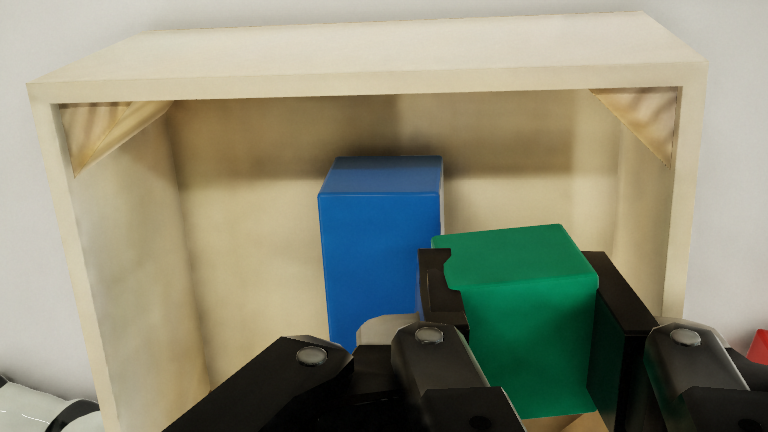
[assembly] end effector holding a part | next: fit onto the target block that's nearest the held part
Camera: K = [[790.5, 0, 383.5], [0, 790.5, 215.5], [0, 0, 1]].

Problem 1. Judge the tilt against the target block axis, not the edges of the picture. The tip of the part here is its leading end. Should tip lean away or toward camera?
toward

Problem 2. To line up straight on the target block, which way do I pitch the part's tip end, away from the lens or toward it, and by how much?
Toward the lens, 4°

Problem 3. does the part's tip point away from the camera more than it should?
yes

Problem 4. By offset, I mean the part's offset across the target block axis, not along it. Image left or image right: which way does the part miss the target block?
Image right

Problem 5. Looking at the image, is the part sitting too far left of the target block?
No

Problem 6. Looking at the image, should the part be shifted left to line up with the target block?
Yes

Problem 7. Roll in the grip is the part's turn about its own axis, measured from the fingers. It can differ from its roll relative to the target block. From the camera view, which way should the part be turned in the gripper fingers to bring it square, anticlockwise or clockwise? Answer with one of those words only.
clockwise

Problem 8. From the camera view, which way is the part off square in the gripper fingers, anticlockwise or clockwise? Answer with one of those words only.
anticlockwise

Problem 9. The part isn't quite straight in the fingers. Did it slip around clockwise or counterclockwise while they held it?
It slipped around counterclockwise, 6 degrees.

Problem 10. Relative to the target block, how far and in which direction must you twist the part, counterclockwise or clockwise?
Twist it 2° clockwise.

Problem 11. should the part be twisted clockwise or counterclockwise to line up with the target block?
clockwise

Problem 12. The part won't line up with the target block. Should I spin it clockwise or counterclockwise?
Spin it 2° clockwise.

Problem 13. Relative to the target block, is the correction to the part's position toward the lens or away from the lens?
Away from the lens

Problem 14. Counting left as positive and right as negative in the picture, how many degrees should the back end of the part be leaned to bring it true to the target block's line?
9°

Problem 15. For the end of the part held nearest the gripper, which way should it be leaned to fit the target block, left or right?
left
